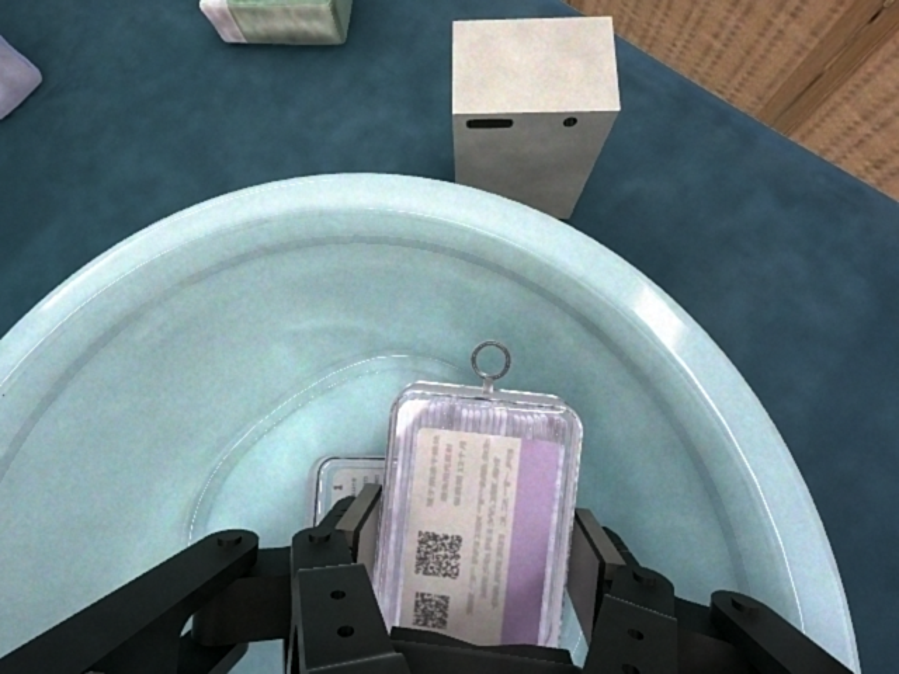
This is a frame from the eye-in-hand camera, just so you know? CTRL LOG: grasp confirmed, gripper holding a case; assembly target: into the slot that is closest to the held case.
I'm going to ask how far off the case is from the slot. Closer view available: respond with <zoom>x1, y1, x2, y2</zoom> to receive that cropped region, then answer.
<zoom>210, 90, 750, 630</zoom>
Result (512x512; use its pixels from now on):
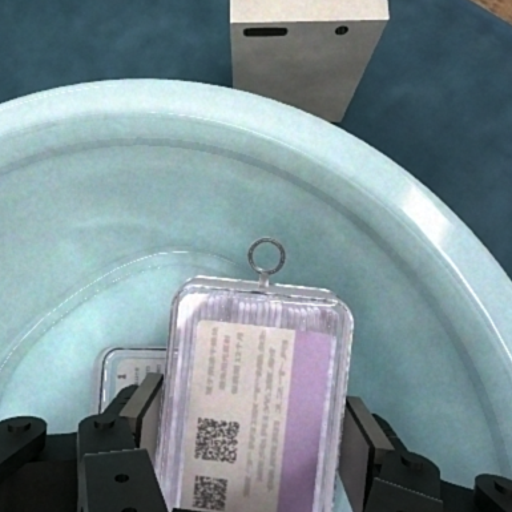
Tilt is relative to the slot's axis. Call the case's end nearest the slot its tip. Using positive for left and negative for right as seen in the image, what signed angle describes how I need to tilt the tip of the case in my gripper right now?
7°
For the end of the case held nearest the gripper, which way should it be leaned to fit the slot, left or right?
right
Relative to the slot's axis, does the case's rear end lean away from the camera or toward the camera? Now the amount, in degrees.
away, 14°
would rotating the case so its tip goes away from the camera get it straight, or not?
yes
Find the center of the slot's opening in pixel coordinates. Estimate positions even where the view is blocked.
[265, 32]
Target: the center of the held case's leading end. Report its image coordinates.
[268, 237]
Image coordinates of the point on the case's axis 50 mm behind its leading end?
[252, 387]
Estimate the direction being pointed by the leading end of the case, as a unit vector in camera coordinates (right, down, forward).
[0.10, -0.99, -0.02]
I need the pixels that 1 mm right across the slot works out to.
2.7
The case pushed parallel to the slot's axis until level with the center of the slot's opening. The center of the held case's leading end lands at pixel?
[265, 33]
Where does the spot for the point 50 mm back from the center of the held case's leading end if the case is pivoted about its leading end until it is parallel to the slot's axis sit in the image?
[270, 399]
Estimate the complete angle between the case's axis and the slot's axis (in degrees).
15°
